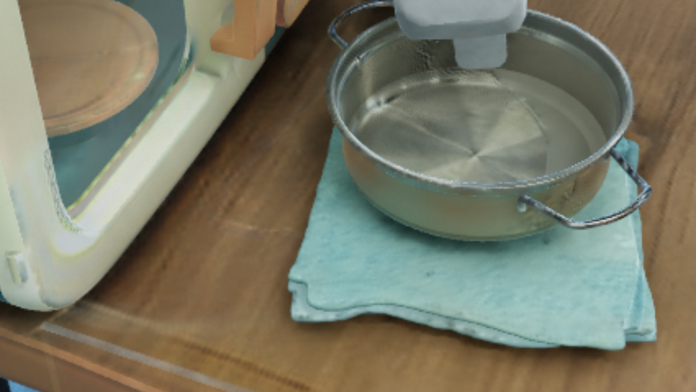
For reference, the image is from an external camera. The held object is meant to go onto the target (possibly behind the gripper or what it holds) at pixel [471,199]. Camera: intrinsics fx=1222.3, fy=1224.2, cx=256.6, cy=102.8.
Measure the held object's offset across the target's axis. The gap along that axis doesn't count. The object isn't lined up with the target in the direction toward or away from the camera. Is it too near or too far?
Too far
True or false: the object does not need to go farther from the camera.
True
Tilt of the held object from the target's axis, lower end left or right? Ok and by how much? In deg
right, 1°
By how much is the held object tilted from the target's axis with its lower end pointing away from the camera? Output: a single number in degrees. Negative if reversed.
0
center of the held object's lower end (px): (473, 156)
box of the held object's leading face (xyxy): [349, 81, 601, 244]
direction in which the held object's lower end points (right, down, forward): [0.07, 0.78, 0.62]
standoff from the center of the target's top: 5.4 mm
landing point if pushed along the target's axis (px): (472, 167)
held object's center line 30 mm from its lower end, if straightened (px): (479, 87)
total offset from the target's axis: 16.3 mm
